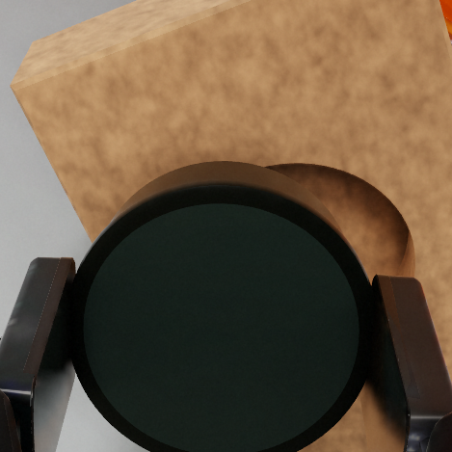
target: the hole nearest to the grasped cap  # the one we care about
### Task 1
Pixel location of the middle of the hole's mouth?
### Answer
[293, 270]
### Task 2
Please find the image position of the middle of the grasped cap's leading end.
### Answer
[222, 287]
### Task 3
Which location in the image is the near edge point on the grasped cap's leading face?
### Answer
[223, 160]
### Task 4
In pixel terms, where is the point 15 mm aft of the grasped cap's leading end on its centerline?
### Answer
[220, 322]
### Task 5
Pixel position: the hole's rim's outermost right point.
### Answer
[414, 272]
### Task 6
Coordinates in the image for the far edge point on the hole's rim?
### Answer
[288, 363]
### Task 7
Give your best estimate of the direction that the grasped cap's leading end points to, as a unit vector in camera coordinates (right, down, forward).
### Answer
[0.10, -0.38, 0.92]
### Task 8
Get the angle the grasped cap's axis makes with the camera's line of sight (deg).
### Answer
21
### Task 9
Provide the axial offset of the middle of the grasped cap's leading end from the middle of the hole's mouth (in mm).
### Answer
18.7
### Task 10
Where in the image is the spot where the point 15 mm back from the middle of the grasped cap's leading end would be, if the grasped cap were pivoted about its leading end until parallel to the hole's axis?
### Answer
[218, 341]
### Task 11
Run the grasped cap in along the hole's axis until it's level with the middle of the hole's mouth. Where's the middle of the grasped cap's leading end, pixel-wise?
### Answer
[226, 230]
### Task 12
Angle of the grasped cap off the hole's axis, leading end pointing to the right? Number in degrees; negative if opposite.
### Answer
-1
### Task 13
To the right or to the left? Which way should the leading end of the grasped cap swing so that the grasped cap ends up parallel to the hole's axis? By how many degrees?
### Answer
1° right
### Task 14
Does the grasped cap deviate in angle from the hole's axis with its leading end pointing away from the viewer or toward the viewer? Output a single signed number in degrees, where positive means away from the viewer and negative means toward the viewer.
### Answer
+13
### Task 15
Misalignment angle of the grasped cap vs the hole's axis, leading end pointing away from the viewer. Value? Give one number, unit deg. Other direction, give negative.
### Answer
+13
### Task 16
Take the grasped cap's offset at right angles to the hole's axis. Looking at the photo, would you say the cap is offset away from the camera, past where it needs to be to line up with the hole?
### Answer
No
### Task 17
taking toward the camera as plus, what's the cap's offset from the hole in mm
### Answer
+8.4 mm
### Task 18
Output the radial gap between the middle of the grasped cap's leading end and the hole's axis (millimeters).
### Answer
14.9
